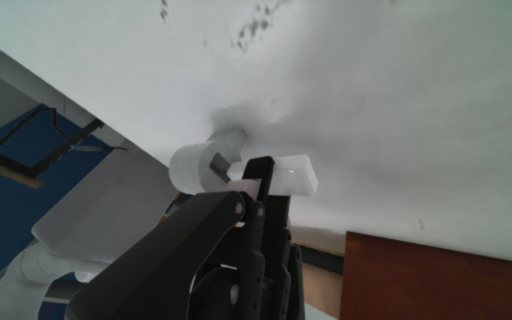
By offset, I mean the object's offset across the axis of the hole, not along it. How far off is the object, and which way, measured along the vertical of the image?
7.7 mm toward the bottom
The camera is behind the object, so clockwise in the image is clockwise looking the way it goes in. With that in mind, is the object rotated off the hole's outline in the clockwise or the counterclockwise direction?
It's rotated off in the clockwise direction.
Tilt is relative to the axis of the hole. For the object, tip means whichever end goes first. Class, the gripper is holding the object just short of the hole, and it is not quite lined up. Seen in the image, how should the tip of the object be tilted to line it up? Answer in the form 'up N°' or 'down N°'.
up 4°
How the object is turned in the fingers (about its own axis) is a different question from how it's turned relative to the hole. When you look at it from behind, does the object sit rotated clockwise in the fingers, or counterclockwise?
clockwise
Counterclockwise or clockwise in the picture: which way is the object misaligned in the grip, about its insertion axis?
clockwise
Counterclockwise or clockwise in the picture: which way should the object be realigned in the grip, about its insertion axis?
counterclockwise
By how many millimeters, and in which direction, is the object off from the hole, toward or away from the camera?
13.9 mm away from the camera
